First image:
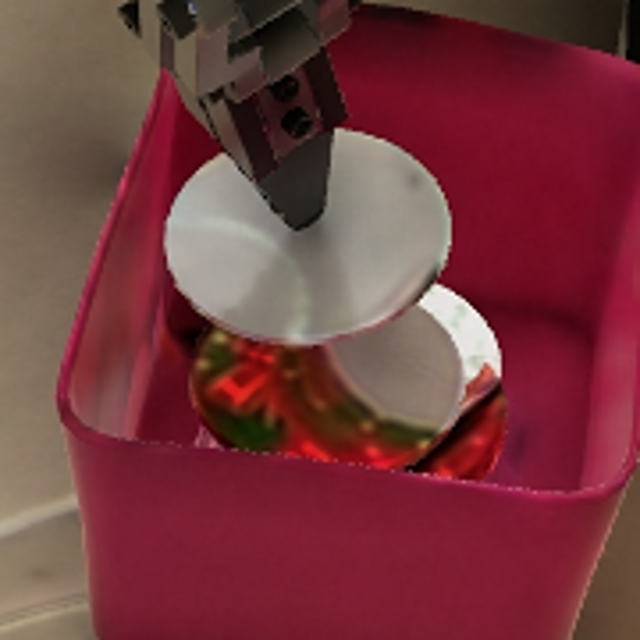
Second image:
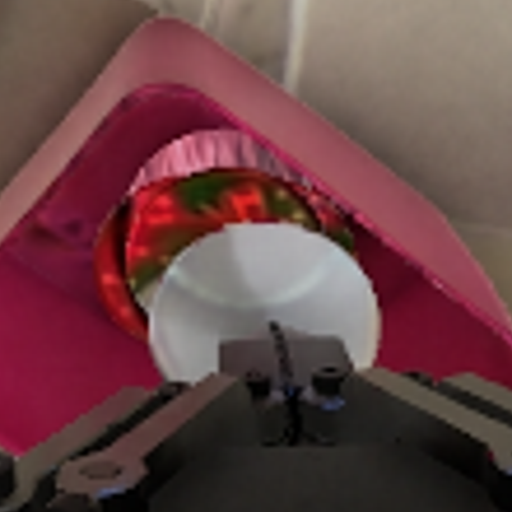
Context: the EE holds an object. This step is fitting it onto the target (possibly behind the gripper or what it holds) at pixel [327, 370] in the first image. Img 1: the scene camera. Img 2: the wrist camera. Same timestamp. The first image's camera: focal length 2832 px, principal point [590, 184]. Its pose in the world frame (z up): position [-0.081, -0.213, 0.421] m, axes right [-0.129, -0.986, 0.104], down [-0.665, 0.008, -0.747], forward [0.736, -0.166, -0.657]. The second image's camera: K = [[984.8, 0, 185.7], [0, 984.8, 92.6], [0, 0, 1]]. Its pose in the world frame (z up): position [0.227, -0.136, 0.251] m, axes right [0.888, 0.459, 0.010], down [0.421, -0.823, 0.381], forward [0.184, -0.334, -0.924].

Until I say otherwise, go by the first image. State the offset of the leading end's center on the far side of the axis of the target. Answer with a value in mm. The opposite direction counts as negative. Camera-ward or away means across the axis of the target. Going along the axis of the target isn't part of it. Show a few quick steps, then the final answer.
The first image: leading end at [308, 237], target at [327, 370]
The second image: leading end at [263, 326], target at [227, 262]
Let g be the gap along the axis, d the offset away from the first image's camera, and s the offset to the right in the first image
s ≈ -5.0 mm
In the first image it looks 24.5 mm out along the axis: 0.7 g + 0.71 d = 24.5
In the second image it looks 6.8 mm across the axis (right is positive): 0.78 d - 0.62 s = 6.8
Solving: g = 30.2 mm, d = 4.7 mm
=> 4.7
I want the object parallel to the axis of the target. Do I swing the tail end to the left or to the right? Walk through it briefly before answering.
Leading end at [308, 237]
10 mm back along its center line: [305, 201]
If it were straight, that would be at [310, 197]
The difference has a component of 5.2 px to the left
At about 5.47 px/mm, that's 5.2 / 5.47 = 1.0 mm
Its tail end leans asin(1.0 / 10) = 6° that way, so its leading end points to the right
=> right
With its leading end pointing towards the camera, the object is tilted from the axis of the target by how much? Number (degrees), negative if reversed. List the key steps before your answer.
Leading end at [308, 237]
10 mm back along its center line: [305, 201]
If it were straight, that would be at [310, 197]
The difference has a component of 3.6 px nearer to the camera
At about 3.63 px/mm, that's 3.6 / 3.63 = 1.0 mm
Its tail end leans asin(1.0 / 10) = 6° that way, so its leading end points further from the camera
=> -6
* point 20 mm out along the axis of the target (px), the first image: [332, 295]
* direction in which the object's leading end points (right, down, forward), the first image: [-0.01, 0.68, 0.73]
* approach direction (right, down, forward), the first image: [-0.10, 0.75, 0.66]
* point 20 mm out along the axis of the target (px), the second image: [232, 307]
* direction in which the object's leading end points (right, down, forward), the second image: [0.02, -0.25, 0.97]
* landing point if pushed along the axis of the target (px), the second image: [253, 257]
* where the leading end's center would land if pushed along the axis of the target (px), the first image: [302, 351]
